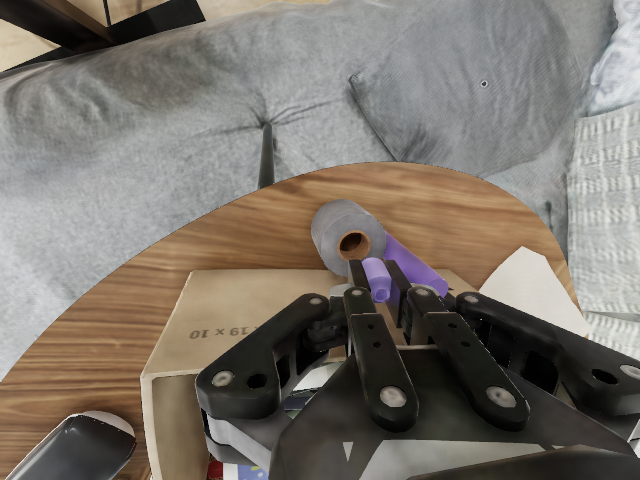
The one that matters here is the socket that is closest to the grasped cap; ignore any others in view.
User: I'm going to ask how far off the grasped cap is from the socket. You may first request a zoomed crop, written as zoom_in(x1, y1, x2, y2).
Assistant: zoom_in(300, 220, 420, 340)
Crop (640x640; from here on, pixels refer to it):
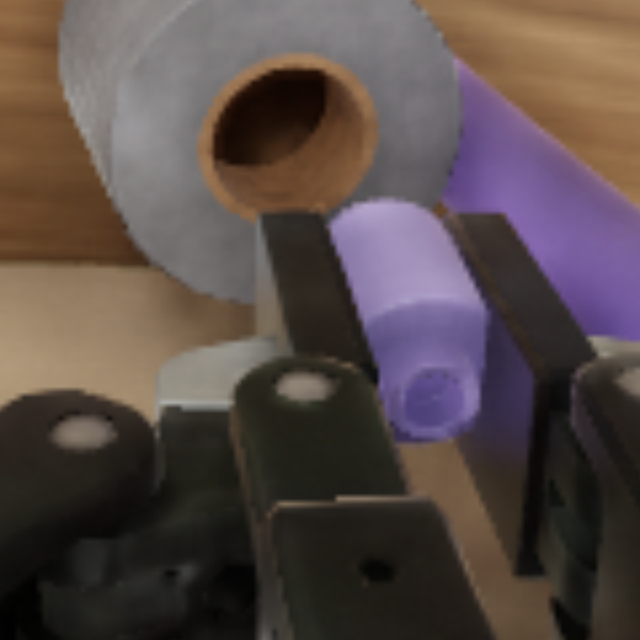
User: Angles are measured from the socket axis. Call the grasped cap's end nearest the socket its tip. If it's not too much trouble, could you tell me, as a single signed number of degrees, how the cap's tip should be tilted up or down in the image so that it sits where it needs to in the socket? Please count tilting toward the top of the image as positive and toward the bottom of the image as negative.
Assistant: -5°
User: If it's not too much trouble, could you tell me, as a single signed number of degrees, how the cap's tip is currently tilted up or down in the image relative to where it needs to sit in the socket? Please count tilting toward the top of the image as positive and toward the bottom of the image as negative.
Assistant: +5°
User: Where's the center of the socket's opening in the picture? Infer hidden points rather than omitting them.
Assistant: (288, 141)
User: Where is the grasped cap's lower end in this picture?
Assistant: (380, 259)
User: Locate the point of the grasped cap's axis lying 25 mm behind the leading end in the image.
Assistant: (427, 399)
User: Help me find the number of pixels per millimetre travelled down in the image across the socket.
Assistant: 7.1
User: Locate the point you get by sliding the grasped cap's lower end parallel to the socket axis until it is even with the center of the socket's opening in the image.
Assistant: (290, 141)
